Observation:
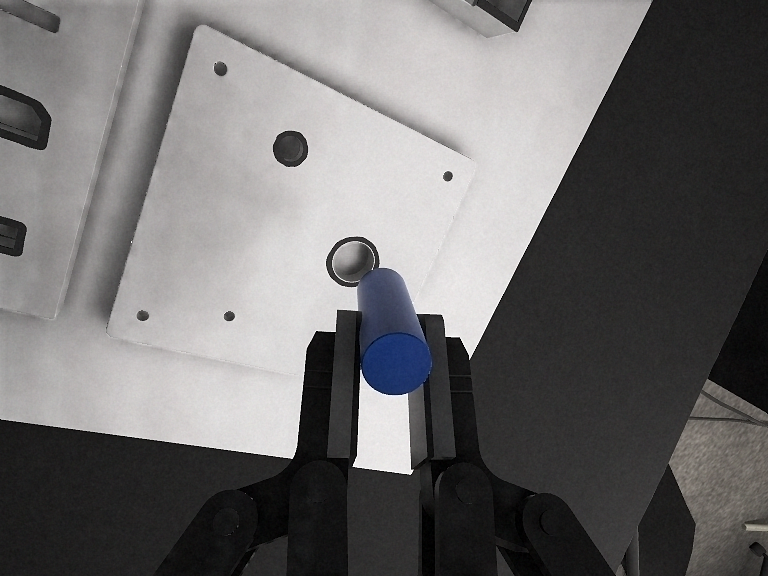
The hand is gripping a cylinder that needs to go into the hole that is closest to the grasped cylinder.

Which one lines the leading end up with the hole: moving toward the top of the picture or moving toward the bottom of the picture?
Down
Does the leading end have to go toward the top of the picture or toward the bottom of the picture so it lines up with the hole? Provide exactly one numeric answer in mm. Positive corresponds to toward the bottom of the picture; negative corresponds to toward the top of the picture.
3.3
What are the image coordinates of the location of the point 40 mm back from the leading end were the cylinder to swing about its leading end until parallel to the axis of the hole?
(430, 349)
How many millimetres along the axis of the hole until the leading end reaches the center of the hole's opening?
39.9 mm
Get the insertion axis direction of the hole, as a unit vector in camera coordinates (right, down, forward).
[-0.31, -0.36, 0.88]
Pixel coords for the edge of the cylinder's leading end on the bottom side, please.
(381, 313)
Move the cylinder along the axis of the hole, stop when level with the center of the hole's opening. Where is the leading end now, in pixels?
(351, 254)
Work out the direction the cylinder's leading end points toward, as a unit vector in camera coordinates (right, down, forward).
[-0.07, -0.33, 0.94]
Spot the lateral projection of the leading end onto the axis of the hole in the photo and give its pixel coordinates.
(384, 300)
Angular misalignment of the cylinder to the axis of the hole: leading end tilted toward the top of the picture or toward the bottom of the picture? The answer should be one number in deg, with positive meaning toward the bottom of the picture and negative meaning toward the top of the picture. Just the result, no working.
3
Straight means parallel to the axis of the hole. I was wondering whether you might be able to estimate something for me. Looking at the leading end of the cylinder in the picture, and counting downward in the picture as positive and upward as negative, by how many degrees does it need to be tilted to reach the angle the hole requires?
-3°
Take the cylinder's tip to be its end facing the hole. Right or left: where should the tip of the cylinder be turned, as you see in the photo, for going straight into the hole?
left
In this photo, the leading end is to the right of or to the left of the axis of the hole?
Left
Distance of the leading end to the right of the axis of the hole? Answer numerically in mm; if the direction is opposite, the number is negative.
-0.8
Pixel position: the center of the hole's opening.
(353, 262)
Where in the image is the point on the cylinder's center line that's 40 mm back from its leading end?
(393, 347)
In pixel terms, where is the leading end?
(381, 290)
